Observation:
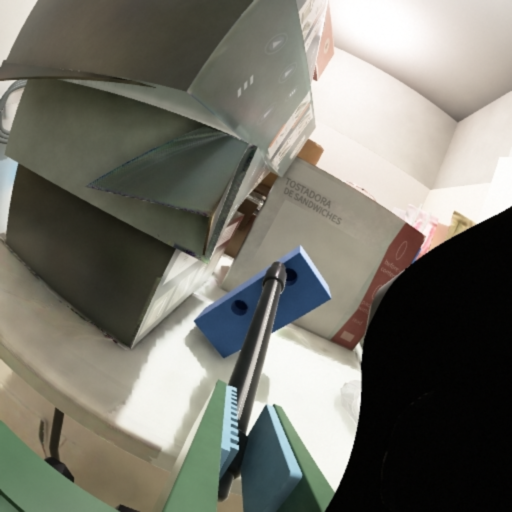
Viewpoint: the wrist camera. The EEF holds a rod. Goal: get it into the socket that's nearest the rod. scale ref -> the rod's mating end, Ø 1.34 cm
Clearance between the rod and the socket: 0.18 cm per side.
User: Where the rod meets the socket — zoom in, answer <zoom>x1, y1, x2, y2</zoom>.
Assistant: <zoom>220, 220, 320, 320</zoom>
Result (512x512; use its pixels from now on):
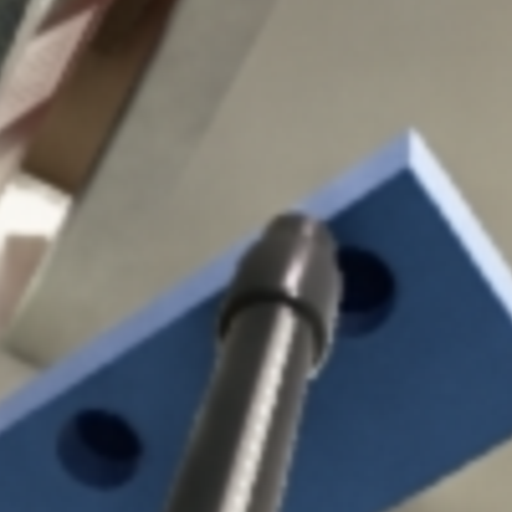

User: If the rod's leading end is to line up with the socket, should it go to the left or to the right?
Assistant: Right

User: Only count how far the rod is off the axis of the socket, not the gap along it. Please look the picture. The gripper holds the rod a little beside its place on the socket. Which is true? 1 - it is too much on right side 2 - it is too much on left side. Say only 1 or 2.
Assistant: 2

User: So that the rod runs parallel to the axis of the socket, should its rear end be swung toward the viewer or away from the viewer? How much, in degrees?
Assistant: Toward, 7°

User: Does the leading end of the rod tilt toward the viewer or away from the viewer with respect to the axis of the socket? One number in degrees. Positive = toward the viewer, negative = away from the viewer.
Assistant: 7

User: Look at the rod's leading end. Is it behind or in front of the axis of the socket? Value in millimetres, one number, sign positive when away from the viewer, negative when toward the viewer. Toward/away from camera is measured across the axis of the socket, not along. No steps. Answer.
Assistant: -7

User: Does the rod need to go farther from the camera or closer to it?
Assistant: Farther from the camera, by 7 mm.

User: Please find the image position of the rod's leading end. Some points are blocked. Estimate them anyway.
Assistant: [298, 244]

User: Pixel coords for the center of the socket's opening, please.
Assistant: [349, 292]

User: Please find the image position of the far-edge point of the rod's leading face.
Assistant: [289, 277]

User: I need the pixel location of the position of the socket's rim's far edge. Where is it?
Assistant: [336, 335]

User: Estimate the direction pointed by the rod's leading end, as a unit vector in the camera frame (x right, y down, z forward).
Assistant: [0.18, -0.34, 0.92]

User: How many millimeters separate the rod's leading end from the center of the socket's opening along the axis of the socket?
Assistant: Can't tell exactly from this far: about 0 to 8 mm. A closer look would settle it.

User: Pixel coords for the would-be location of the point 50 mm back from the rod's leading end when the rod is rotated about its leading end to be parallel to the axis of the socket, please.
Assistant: [264, 333]

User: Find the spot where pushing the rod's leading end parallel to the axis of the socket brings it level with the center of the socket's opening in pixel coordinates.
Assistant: [299, 242]

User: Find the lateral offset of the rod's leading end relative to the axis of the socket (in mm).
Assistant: 13 mm

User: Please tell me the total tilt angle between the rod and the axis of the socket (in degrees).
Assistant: 7°
